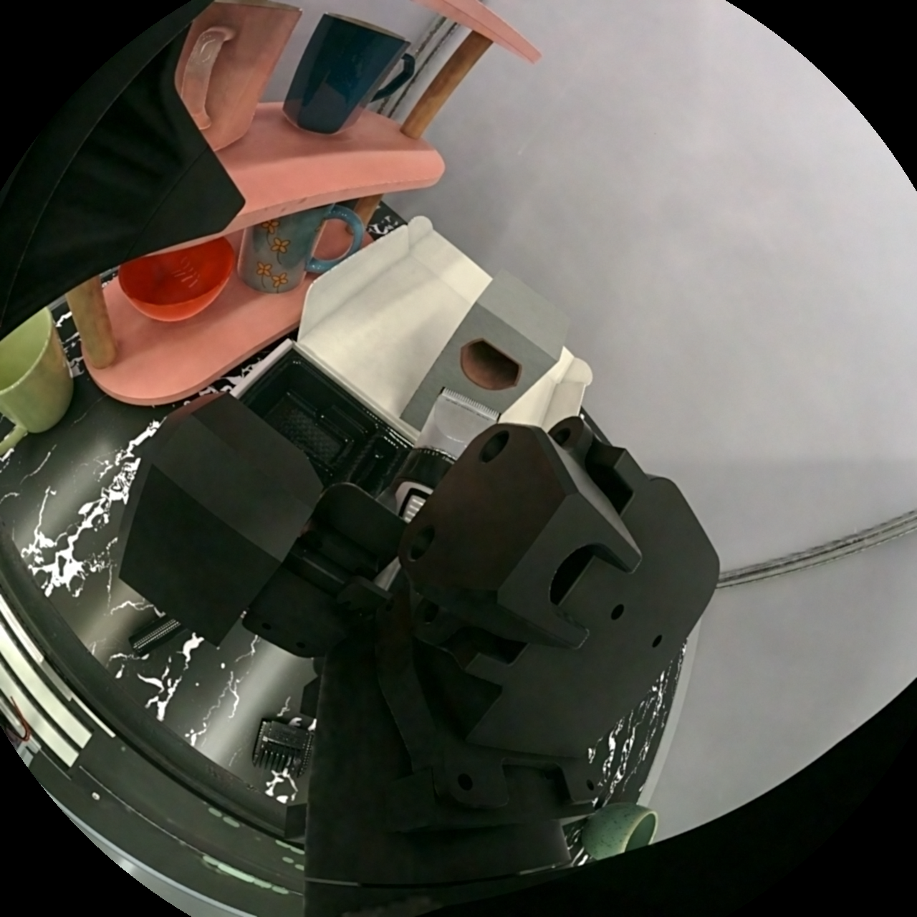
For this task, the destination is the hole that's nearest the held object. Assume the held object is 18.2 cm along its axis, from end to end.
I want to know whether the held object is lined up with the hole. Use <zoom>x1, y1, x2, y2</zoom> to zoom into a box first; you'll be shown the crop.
<zoom>320, 310, 670, 660</zoom>
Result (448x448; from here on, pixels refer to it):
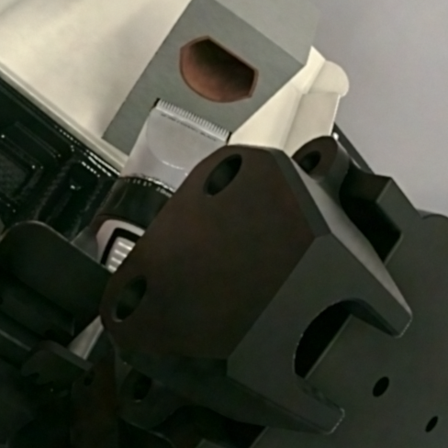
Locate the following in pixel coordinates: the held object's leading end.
[195, 114]
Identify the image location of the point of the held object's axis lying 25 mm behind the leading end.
[177, 149]
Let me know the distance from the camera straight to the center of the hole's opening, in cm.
25.7 cm
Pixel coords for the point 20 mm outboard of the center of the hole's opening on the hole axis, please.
[205, 93]
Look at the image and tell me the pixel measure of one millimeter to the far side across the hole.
1.4
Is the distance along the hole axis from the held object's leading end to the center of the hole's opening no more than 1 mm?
No
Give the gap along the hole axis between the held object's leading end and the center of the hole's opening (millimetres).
31.9
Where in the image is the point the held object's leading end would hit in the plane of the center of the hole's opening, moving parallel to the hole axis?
[214, 78]
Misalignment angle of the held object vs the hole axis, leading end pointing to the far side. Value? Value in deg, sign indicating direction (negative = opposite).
-3.3
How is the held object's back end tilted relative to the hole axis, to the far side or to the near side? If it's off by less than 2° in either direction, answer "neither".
Far side
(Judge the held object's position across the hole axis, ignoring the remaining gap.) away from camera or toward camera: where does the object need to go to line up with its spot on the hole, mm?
toward camera, 4.6 mm
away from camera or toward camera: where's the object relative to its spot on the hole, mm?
away from camera, 4.6 mm
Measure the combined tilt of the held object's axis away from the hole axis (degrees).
3.4
